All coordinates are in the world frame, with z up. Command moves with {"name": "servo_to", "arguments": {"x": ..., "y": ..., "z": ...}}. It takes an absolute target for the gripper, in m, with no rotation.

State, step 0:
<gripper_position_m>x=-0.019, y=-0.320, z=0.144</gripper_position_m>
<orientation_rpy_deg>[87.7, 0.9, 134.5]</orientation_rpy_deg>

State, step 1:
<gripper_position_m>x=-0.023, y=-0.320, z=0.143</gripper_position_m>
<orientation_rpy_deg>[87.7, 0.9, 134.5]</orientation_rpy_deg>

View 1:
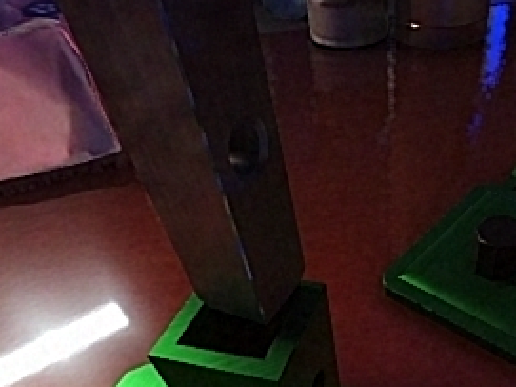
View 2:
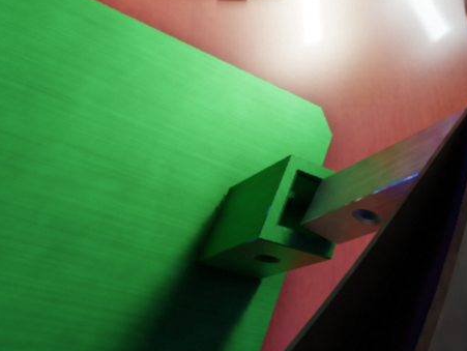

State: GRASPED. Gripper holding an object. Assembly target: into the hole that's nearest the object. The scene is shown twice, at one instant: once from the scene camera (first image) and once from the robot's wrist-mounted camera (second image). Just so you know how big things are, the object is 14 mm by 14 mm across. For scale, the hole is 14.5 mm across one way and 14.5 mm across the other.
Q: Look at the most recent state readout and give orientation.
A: [87.7, 0.9, 134.5]

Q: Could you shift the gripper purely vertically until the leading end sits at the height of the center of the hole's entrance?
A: {"name": "servo_to", "arguments": {"x": -0.023, "y": -0.320, "z": 0.142}}
